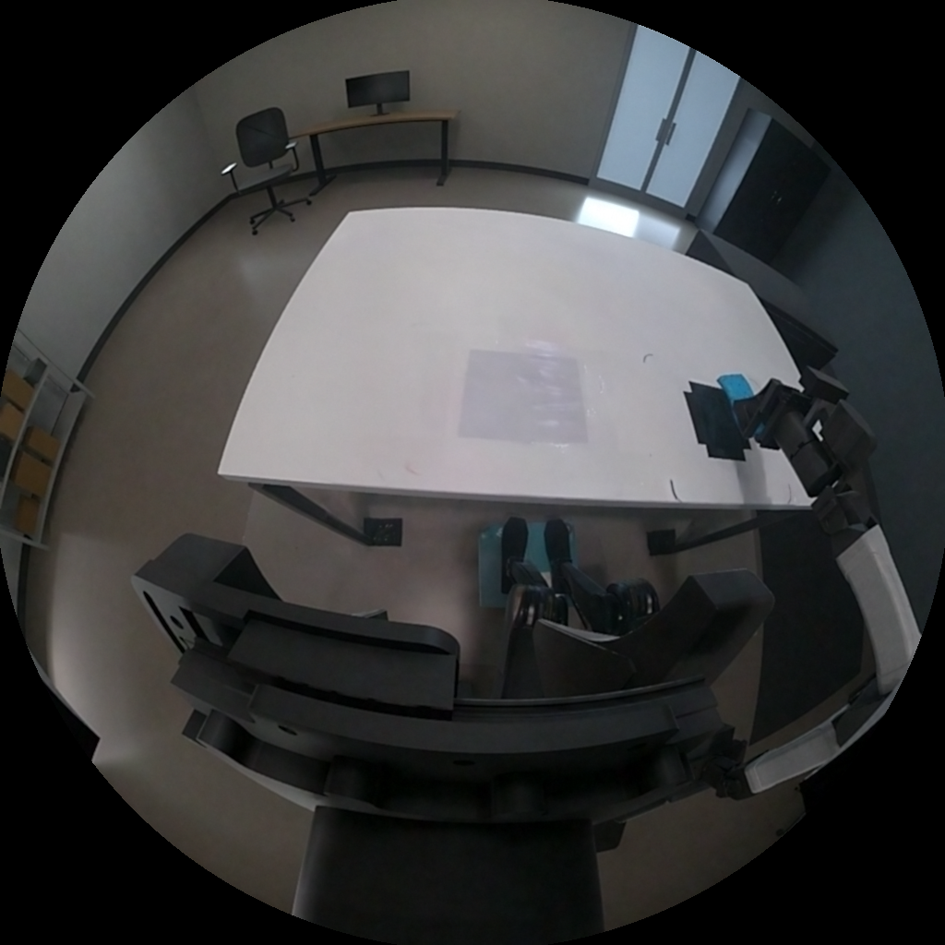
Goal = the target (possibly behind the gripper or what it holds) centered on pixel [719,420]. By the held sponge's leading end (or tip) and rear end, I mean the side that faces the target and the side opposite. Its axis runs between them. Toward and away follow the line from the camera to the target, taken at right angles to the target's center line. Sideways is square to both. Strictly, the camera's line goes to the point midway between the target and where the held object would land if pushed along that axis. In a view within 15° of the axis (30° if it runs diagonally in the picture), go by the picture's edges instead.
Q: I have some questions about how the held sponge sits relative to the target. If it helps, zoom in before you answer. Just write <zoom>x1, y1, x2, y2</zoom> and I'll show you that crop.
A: <zoom>640, 340, 830, 530</zoom>
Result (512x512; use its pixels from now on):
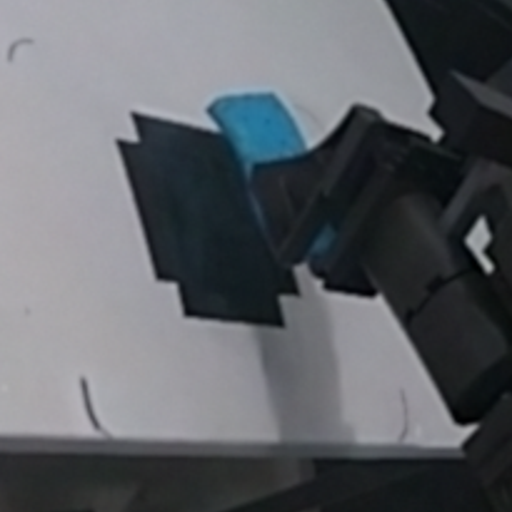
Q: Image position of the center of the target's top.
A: [214, 217]
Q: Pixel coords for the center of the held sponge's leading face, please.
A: [272, 182]
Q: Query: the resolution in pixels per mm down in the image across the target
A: 1.5
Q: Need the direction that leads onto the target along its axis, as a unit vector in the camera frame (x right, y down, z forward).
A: [-0.05, 0.36, 0.93]
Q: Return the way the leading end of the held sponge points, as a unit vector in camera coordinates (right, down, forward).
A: [-0.06, 0.36, 0.93]
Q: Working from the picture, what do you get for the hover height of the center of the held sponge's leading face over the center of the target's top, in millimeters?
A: 60.5 mm
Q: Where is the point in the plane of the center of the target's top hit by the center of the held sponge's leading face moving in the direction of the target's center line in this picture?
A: [215, 228]
